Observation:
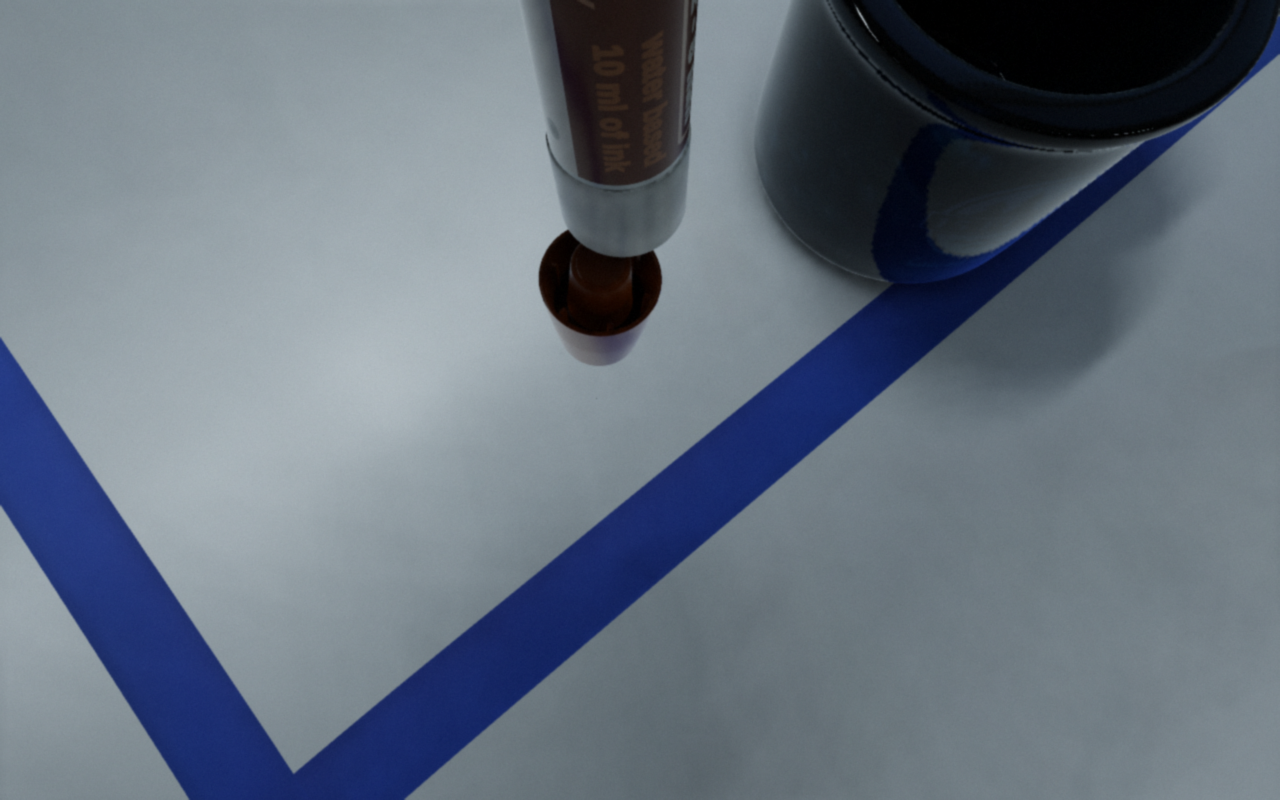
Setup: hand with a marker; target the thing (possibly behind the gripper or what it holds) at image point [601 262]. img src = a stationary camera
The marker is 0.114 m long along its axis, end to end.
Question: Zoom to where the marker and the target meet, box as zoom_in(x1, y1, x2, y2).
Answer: zoom_in(460, 0, 780, 320)
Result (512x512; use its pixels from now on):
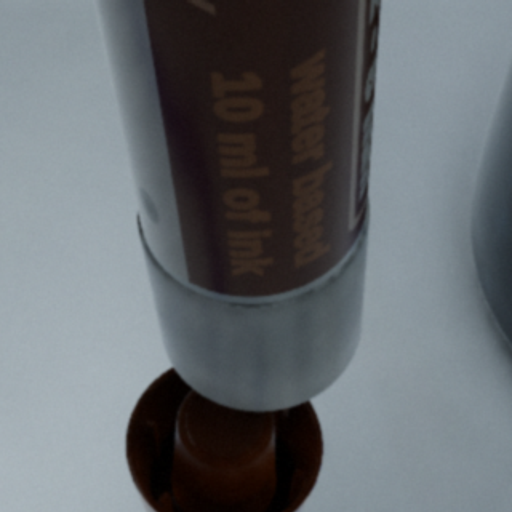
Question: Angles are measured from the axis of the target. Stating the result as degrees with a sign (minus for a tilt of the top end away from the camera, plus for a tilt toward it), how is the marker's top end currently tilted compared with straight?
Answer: -4°
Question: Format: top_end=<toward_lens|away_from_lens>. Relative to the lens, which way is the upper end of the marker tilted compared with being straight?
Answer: top_end=away_from_lens
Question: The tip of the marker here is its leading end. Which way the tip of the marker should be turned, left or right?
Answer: It should be turned to the left.
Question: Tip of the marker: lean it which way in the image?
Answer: Left
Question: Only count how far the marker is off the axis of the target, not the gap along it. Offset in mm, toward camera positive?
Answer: -8.0 mm
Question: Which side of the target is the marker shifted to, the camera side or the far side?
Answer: The far side, 8.0 mm.
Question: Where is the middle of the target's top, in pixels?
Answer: [225, 419]
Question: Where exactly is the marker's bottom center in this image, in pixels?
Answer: [261, 324]
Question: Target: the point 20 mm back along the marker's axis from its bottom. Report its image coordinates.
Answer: [250, 172]
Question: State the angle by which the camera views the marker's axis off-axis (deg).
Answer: 33
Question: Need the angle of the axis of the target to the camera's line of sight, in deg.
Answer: 24
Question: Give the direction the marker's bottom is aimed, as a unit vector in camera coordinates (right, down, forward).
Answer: [0.02, 0.31, 0.95]
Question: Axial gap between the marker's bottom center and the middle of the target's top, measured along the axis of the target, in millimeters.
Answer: 3.1 mm
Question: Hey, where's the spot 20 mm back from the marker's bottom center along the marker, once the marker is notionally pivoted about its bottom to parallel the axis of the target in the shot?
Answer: [271, 190]
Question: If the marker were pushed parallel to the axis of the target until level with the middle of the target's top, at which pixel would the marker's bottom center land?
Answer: [260, 340]
